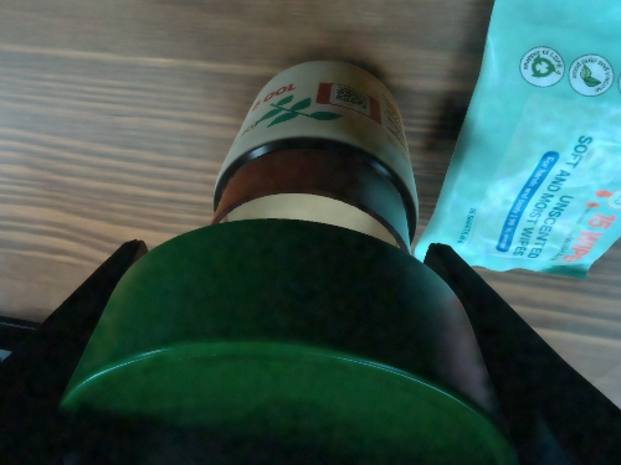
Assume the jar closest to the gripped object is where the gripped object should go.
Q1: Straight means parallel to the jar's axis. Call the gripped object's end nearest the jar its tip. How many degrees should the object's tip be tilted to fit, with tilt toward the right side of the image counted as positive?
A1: 5.3°
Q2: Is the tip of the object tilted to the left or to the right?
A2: The tip is tilted to the left.
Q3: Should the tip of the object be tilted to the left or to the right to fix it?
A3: The tip should be tilted to the right.
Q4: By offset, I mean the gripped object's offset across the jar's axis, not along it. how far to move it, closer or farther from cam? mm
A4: farther, 17.5 mm
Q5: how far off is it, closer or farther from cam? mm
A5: closer, 17.5 mm
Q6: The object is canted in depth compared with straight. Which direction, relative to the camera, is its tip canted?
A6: Away from the camera
